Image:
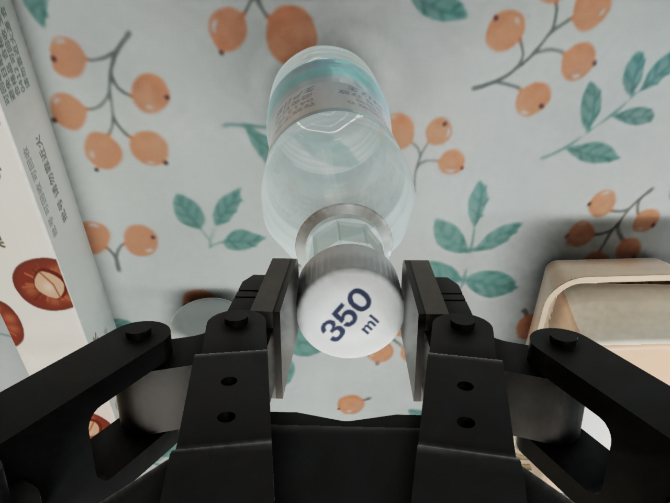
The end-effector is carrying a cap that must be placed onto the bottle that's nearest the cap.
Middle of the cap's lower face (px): (348, 288)
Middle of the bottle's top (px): (347, 272)
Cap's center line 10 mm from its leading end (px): (350, 307)
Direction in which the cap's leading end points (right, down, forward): [-0.03, -0.46, 0.89]
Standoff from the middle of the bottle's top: 11 mm
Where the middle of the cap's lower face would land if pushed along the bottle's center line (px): (345, 265)
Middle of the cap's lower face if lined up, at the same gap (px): (350, 295)
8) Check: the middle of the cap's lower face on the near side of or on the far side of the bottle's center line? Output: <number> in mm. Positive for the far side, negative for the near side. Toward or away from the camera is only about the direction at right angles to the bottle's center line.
-3
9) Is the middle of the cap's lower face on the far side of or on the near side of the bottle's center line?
Near side
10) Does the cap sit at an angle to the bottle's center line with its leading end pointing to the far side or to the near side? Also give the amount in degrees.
Far side, 7.1°
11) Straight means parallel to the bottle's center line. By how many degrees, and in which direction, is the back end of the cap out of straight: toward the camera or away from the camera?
7.1°, toward the camera
